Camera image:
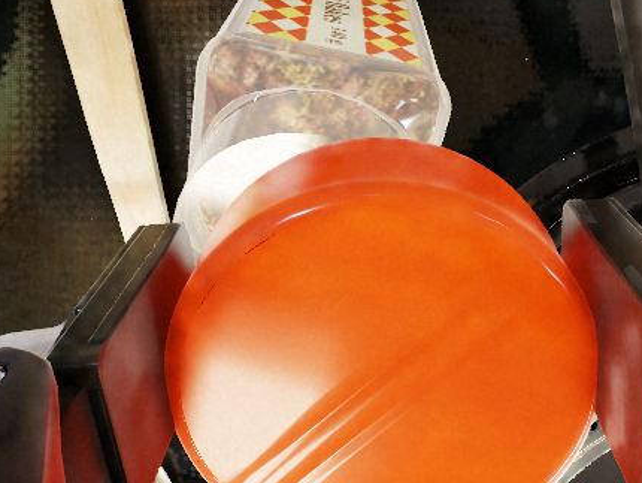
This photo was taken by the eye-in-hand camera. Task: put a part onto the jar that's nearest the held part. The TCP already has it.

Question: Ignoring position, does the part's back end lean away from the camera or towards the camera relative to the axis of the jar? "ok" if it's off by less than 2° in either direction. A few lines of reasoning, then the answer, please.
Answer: If it were straight, the part would be seen about 39° from end-on
It's seen about 28° from end-on
Its back end leans 39 - 28 = 11° towards the camera, so its leading end points away from the camera
So: Towards

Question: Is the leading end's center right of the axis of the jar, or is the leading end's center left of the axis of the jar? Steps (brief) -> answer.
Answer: Leading end at (375, 317), jar at (299, 253)
Gap along the axis ≈ 27.8 mm
Pushed straight on, it lands at (370, 224)
Its miss has a component of 69.9 px right
Scale that way ≈ 5.18 px/mm
Offset = 69.9 / 5.18 = 13.5 mm
So: Right

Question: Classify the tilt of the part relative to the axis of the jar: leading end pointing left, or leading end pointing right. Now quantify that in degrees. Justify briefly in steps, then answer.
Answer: Leading end at (375, 317)
20 mm back along its center line: (377, 389)
If it were straight, that would be at (381, 414)
The difference has a component of 4.9 px left
At about 7.71 px/mm, that's 4.9 / 7.71 = 0.6 mm
Its back end leans asin(0.6 / 20) = 2° that way, so its leading end points right
So: Right, 2°

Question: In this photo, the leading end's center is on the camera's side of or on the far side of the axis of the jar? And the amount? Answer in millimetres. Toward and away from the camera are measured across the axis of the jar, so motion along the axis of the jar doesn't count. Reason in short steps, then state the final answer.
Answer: Leading end at (375, 317), jar at (299, 253)
Gap along the axis ≈ 27.8 mm
Pushed straight on, it lands at (370, 224)
Its miss has a component of 30.5 px towards the camera
Scale that way ≈ 4.37 px/mm
Offset = 30.5 / 4.37 = 7.0 mm
So: Camera's side, 7.0 mm
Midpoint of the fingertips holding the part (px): (373, 263)
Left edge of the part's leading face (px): (194, 308)
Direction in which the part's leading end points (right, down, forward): [0.05, -0.36, 0.93]
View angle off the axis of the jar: 34°
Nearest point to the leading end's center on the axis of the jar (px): (289, 348)
